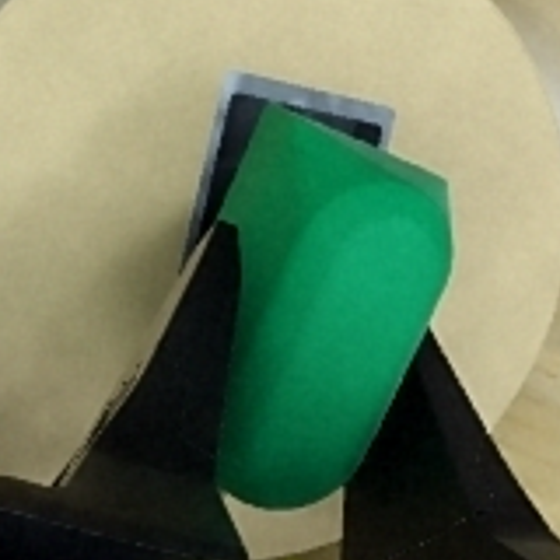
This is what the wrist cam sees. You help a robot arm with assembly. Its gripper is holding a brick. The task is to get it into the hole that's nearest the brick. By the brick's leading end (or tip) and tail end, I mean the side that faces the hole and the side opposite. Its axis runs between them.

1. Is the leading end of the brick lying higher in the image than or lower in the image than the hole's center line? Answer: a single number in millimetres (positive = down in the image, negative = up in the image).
+1.0
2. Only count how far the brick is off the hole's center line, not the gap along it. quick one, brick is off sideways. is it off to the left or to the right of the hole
to the left
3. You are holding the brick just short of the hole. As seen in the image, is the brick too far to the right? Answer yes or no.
No
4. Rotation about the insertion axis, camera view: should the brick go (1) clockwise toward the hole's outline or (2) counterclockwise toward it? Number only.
2
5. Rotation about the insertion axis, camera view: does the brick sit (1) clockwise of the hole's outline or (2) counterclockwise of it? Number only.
1
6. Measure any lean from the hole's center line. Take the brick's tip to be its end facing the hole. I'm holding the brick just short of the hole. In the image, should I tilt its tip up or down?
Down
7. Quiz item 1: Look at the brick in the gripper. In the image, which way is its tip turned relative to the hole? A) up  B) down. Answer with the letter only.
A
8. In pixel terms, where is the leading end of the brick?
[274, 283]
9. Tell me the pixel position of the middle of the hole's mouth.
[272, 265]
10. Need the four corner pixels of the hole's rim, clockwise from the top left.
[231, 90], [384, 125], [310, 416], [161, 401]
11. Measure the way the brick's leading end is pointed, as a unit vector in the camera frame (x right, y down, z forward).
[-0.29, -0.09, 0.95]
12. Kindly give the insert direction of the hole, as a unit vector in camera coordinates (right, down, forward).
[-0.32, -0.06, 0.95]
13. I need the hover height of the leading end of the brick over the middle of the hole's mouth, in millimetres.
8.3 mm
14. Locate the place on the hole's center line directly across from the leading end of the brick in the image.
[284, 277]
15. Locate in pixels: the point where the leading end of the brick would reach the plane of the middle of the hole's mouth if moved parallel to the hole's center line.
[262, 271]
